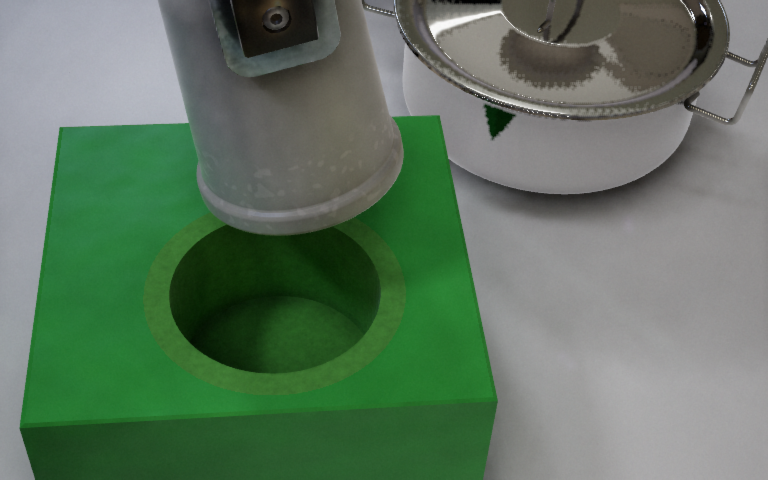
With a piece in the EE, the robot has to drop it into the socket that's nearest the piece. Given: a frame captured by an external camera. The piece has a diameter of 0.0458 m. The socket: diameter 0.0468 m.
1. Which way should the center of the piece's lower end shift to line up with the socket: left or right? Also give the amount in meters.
left, 0.0065 m
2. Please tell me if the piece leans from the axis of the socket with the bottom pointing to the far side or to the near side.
near side
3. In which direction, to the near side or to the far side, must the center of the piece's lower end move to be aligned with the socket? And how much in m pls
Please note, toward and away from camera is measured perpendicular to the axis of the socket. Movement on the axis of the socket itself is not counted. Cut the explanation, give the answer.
near side, 0.0182 m
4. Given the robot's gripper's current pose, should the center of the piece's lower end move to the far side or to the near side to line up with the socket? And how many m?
near side, 0.0182 m
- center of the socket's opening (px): (275, 289)
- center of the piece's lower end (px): (302, 170)
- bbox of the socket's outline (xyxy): [169, 215, 380, 373]
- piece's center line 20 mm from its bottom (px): (283, 95)
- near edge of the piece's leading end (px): (302, 236)
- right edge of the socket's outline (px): (380, 287)
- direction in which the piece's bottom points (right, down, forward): [0.15, 0.75, 0.64]
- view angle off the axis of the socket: 41°
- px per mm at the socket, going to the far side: 3.4
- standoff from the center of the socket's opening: 0.0190 m
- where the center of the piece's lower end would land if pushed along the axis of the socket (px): (302, 230)
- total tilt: 13°
